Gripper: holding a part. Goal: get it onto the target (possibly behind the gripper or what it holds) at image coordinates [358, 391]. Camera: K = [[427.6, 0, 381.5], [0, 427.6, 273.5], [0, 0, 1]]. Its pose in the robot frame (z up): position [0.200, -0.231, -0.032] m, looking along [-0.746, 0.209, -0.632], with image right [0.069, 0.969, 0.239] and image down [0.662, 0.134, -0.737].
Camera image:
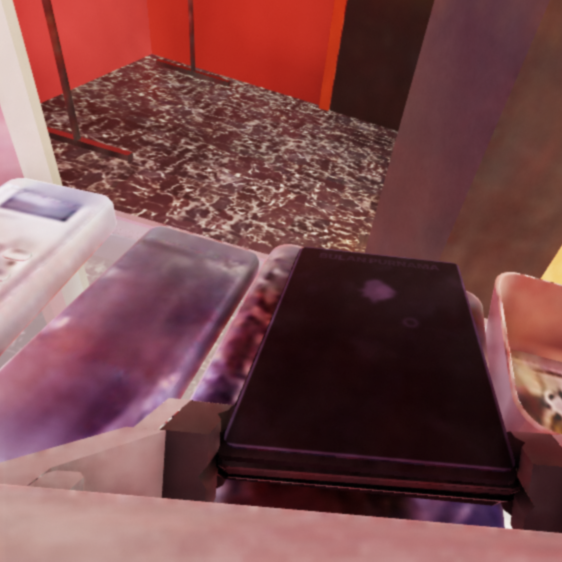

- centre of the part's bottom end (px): (372, 350)
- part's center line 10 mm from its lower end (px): (375, 325)
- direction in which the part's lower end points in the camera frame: [-0.11, 0.86, 0.49]
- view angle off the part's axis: 50 deg
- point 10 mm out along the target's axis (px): (364, 374)
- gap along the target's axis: 23.2 mm
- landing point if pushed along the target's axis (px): (357, 392)
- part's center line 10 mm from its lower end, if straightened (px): (379, 330)
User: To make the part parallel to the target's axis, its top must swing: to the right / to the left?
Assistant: right
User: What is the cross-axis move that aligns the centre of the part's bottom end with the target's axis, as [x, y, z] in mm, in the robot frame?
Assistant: [-0.4, 0.5, 0.0]
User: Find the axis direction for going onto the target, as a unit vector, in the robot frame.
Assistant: [0.00, 0.00, -1.00]
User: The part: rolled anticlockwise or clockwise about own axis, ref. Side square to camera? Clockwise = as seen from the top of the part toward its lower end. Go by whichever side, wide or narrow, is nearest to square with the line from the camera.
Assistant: anticlockwise
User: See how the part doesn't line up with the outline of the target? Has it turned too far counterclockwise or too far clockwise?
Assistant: counterclockwise
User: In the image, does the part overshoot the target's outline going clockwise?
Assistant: No.
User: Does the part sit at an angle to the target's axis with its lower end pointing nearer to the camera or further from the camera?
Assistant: nearer
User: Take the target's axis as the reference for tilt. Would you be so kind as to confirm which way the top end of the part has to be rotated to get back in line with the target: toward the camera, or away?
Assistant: Toward
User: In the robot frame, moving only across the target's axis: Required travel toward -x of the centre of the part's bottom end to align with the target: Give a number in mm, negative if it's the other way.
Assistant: 0.4
